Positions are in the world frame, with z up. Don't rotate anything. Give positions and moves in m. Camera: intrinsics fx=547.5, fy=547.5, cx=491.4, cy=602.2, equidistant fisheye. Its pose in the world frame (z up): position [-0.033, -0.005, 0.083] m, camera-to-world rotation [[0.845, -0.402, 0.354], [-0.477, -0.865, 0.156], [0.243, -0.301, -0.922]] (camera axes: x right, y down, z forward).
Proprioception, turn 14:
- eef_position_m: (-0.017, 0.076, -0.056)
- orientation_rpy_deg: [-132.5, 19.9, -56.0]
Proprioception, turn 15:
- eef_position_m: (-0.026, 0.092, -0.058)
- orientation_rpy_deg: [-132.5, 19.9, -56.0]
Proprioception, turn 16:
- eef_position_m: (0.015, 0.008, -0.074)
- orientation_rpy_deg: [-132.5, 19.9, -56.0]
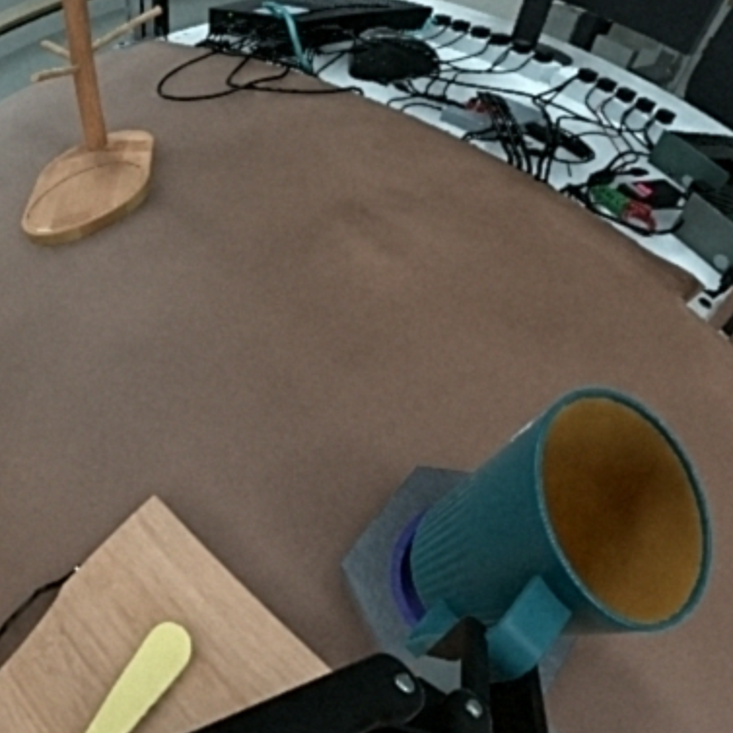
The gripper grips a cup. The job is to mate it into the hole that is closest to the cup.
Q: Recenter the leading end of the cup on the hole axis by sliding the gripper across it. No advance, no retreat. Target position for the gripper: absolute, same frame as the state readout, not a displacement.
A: (0.018, 0.008, -0.074)
